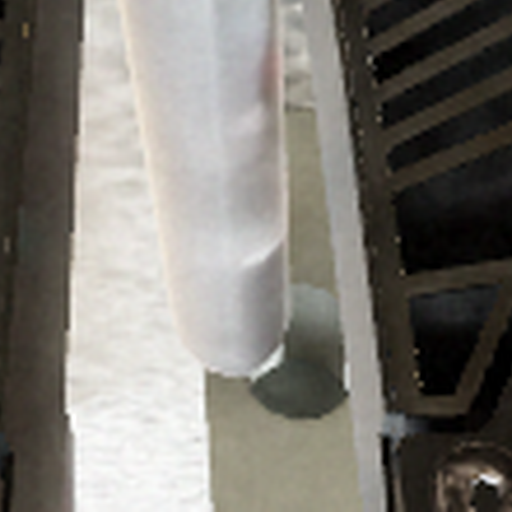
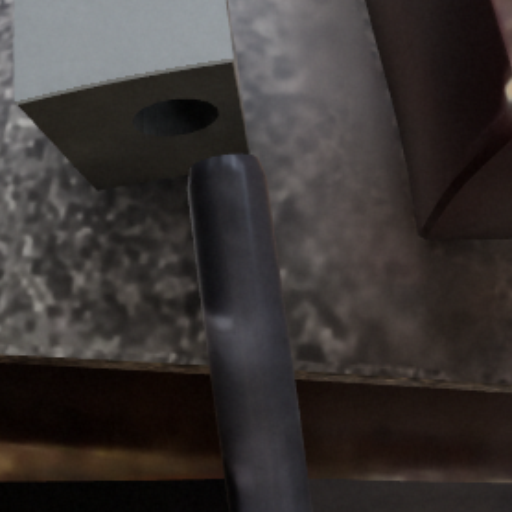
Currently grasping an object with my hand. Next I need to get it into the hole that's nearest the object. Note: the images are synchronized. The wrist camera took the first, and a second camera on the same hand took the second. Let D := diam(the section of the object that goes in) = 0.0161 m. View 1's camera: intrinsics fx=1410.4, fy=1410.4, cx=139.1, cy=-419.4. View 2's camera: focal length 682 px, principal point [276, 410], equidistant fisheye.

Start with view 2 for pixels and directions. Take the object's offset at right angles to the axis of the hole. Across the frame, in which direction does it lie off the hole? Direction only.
right

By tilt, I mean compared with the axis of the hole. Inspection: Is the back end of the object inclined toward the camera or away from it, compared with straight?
The back end is inclined 4.3° away from the camera.

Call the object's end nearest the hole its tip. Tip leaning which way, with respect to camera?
Toward the camera.
